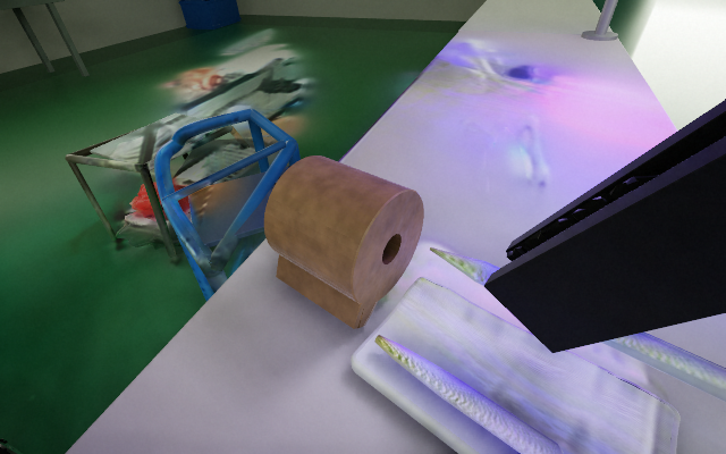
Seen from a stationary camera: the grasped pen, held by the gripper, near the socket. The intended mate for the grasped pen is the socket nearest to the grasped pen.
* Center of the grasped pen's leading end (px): (430, 248)
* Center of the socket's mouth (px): (392, 249)
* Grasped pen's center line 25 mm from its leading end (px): (493, 277)
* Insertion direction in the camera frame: [-0.78, -0.37, 0.50]
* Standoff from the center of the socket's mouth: 1.31 cm
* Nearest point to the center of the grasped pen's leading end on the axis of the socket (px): (420, 263)
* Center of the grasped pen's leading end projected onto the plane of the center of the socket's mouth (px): (401, 235)

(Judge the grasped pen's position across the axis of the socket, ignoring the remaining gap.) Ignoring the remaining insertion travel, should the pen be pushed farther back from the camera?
No.

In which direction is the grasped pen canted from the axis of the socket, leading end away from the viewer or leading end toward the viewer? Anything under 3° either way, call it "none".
none

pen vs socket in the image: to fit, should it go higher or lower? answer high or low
low
